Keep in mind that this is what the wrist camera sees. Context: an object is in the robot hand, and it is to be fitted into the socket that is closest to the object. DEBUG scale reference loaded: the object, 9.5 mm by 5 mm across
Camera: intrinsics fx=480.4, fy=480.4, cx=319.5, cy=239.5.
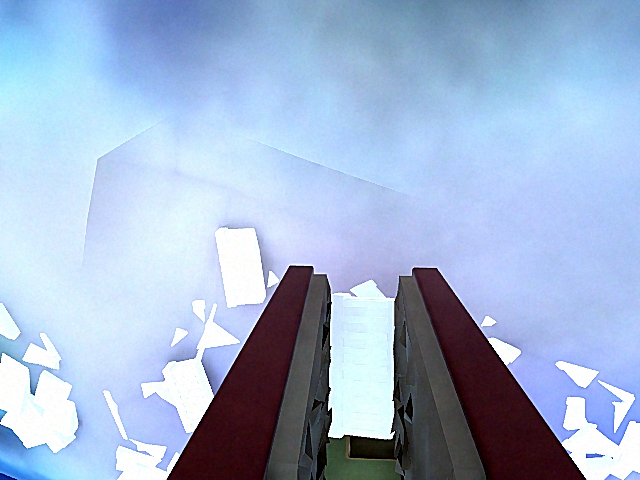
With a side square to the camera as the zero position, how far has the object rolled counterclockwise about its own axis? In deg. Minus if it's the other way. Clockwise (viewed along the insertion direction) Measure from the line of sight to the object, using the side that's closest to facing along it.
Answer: -11
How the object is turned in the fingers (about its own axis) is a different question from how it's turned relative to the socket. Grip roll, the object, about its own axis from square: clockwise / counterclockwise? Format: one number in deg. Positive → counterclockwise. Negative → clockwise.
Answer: -12
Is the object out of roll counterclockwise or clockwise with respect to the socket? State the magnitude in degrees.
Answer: 11° clockwise
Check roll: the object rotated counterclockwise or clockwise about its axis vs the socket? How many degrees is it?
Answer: 11° clockwise
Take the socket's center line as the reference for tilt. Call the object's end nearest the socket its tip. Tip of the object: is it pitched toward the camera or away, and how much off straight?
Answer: Toward, 19°
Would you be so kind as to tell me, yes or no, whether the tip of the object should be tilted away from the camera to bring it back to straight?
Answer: Yes
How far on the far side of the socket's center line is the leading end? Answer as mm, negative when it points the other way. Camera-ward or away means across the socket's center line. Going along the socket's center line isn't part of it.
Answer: -8
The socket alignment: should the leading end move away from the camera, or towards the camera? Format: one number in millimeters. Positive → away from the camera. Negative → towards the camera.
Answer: 8
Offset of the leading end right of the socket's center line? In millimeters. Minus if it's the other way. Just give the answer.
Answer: -3
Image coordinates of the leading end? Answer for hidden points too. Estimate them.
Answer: (361, 435)
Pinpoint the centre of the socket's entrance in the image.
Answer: (380, 446)
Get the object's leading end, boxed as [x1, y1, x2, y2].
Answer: [325, 426, 396, 445]
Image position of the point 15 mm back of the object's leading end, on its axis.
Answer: (363, 331)
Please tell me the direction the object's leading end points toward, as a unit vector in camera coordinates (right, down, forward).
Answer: [-0.02, 1.00, -0.05]
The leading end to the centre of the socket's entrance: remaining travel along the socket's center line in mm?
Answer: 9 mm
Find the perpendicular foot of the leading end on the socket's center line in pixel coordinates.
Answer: (380, 401)
